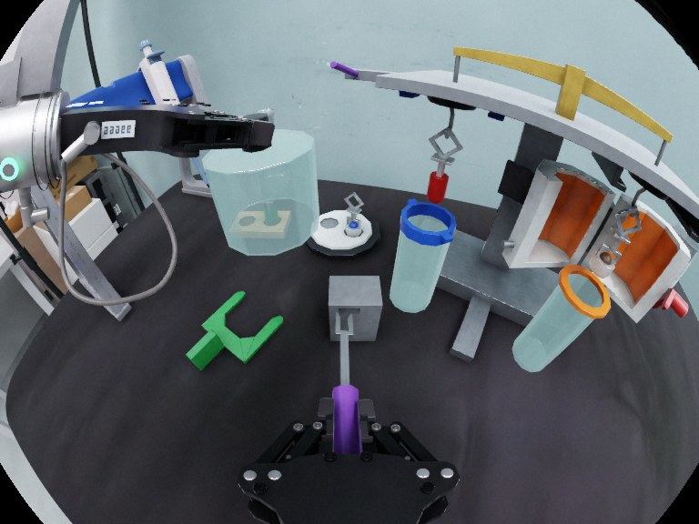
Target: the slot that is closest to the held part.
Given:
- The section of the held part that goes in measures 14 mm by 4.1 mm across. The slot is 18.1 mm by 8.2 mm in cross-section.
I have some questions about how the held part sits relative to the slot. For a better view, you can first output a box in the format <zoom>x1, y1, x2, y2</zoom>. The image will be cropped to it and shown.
<zoom>280, 300, 380, 400</zoom>
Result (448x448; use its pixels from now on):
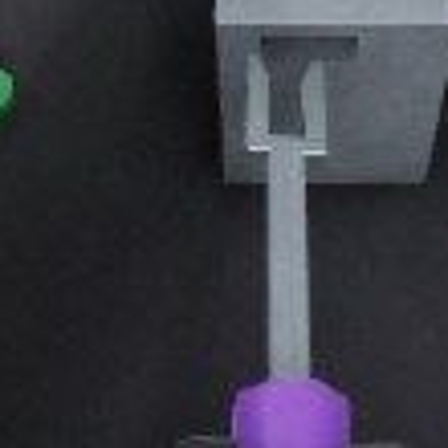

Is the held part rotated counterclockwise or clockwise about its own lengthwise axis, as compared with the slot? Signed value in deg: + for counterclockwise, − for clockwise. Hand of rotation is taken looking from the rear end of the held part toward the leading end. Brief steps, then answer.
Across its leading end, its midline runs from (245, 61) to (321, 67)
Matched to the slot, that would run from (245, 64) to (322, 64)
So it's rolled about 8° clockwise
So: -8

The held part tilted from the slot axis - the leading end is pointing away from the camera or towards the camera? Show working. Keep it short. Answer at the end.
Leading end at (283, 64)
50 mm back along its center line: (287, 296)
If it were straight, that would be at (286, 316)
The difference has a component of 17.7 px towards the camera
At about 2.47 px/mm, that's 17.7 / 2.47 = 7.2 mm
Its rear end leans asin(7.2 / 50) = 8° that way, so its leading end points away from the camera
So: Away

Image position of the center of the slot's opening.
(309, 48)

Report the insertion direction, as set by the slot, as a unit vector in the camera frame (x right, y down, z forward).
[-0.02, -0.70, 0.71]

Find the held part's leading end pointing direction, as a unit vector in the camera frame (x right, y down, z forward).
[-0.02, -0.59, 0.81]

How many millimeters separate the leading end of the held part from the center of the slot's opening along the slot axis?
4.7 mm

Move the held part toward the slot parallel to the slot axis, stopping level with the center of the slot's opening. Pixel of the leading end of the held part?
(283, 43)
